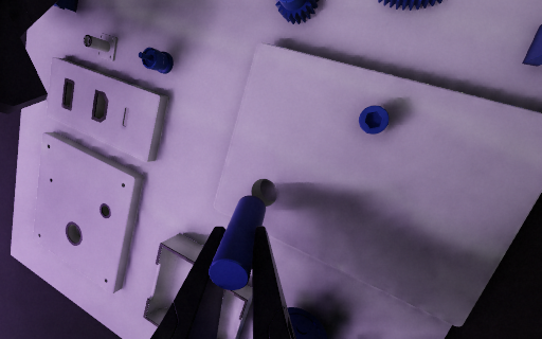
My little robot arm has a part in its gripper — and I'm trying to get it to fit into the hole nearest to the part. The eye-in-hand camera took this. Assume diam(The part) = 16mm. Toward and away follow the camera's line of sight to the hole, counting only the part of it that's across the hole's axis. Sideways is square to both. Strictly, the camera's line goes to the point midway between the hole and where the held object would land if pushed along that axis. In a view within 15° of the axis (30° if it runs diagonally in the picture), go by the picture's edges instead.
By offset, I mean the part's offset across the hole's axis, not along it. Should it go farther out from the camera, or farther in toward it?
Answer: Farther in toward the camera, 3.4 mm.
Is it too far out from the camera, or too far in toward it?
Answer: Too far out from the camera, 3.4 mm.
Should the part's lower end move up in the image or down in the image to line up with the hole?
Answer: up
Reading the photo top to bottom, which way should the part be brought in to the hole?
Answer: Toward the top
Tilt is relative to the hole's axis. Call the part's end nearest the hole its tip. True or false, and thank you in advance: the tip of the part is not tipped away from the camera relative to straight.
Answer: False
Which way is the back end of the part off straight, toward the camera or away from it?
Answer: Toward the camera, by 3°.
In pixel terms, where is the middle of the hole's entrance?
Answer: (264, 192)
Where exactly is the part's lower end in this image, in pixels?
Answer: (251, 207)
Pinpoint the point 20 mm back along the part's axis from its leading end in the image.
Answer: (244, 229)
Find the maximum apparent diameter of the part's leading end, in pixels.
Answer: 29
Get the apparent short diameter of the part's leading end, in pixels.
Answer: 24
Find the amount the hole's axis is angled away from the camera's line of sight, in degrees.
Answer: 26
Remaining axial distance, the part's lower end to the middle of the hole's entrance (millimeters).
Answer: 16.1 mm
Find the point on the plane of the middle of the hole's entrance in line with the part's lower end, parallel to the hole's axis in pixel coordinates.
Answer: (262, 200)
